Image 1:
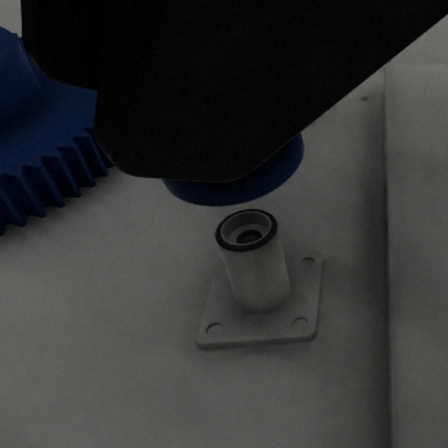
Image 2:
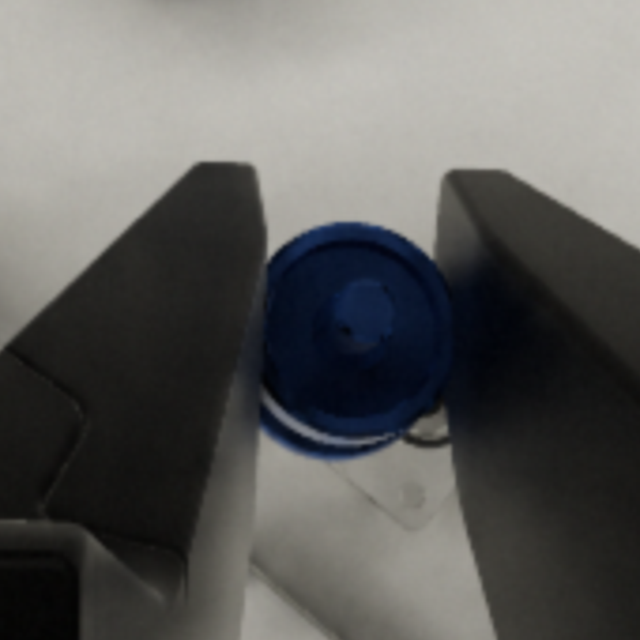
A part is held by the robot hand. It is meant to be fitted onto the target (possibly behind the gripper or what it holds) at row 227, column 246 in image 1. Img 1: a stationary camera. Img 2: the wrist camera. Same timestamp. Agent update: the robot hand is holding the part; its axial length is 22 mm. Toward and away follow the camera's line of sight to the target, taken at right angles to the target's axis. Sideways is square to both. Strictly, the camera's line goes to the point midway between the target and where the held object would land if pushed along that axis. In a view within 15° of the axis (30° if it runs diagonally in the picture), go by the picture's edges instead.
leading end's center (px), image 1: (236, 160)
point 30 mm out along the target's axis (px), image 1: (194, 34)
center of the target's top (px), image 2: (428, 395)
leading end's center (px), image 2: (330, 356)
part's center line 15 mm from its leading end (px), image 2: (354, 327)
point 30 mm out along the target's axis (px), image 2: (508, 400)
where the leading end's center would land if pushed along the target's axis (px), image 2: (302, 359)
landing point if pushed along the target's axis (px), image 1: (267, 279)

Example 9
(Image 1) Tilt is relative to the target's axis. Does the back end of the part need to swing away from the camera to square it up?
Yes

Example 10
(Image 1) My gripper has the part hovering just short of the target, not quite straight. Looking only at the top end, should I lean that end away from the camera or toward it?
Away from the camera.

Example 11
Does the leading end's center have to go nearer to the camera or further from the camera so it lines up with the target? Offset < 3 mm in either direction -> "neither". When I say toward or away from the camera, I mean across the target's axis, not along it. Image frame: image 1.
further

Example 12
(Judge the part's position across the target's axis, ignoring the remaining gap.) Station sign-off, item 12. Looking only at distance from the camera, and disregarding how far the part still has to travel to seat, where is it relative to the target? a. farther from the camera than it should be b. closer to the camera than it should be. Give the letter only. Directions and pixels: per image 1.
b

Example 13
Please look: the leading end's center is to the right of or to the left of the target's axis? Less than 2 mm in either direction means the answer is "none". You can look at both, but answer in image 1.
none

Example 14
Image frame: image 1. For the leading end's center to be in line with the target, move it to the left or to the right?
left

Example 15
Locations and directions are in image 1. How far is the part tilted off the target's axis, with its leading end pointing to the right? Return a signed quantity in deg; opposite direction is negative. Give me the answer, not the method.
5.2

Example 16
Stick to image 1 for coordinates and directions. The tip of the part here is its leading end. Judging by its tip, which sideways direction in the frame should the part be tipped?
Left

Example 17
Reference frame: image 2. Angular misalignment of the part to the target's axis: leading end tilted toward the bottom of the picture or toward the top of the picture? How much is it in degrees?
5.8 deg down

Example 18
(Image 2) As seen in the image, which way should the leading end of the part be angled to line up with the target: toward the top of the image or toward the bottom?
top
